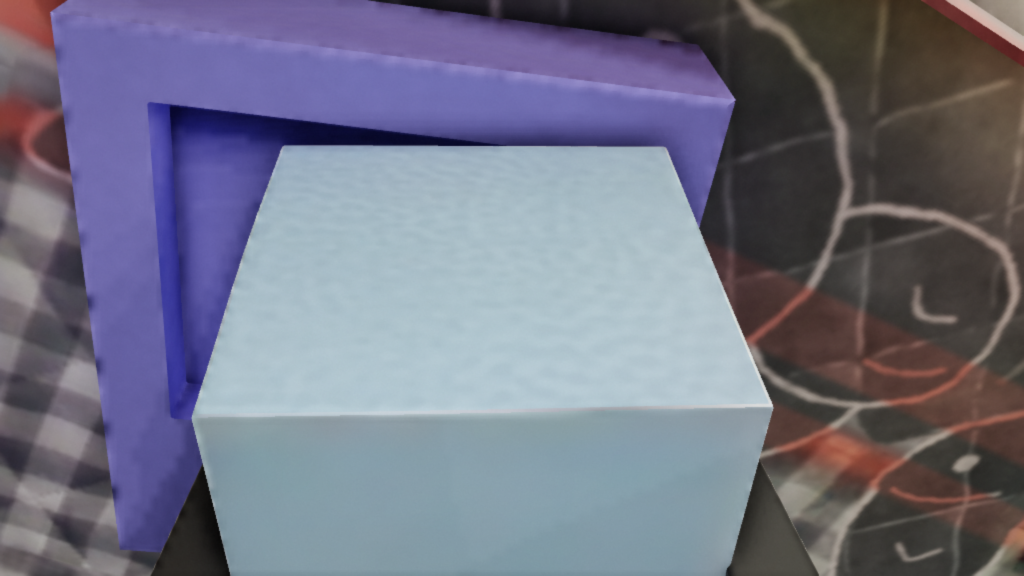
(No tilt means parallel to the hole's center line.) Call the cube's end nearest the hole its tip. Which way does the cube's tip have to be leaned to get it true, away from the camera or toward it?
Away
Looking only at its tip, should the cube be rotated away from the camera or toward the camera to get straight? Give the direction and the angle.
Away from the camera, 3.3°
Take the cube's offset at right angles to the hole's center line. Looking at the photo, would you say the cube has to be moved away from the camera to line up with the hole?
Yes
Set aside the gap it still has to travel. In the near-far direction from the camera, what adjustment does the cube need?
Move it farther from the camera.
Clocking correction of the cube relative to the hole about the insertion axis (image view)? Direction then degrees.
CW 6.6 deg
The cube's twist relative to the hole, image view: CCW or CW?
CCW
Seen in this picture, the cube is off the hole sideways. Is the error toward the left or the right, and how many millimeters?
Toward the right, 22.9 mm
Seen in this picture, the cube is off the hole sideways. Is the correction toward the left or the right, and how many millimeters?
Toward the left, 22.9 mm
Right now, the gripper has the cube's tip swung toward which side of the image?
Left
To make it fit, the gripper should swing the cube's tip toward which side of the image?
Right
